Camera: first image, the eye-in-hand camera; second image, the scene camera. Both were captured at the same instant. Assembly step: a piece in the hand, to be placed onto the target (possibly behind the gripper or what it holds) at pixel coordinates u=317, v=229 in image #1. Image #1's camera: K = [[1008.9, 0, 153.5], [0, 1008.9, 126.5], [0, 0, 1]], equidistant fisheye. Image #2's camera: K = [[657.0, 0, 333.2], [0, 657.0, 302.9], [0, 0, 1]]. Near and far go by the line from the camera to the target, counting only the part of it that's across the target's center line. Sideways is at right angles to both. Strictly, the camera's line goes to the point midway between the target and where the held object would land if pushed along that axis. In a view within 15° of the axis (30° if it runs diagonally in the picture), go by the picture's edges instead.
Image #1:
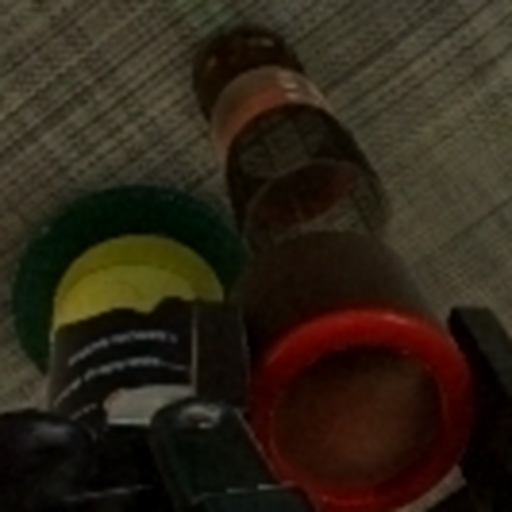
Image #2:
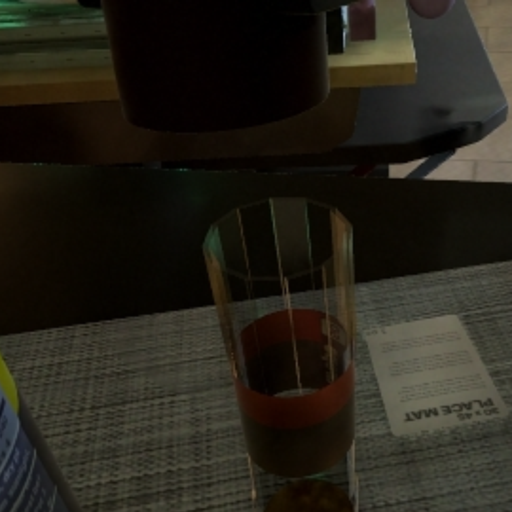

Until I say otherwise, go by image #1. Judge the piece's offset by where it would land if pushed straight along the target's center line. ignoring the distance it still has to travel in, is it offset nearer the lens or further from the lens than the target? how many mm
further from the lens, 2.2 mm

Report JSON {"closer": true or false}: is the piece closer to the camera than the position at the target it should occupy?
{"closer": false}

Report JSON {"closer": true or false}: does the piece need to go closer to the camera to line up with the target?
{"closer": true}

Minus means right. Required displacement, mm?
-5.4 mm

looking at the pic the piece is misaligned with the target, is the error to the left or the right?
to the left

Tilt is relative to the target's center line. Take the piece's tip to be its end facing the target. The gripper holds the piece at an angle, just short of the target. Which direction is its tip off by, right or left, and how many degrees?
Right, 2 degrees

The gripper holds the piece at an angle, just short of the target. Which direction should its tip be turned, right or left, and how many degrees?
Left, 2 degrees

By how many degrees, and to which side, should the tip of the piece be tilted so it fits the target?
2° to the left

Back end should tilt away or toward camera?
away
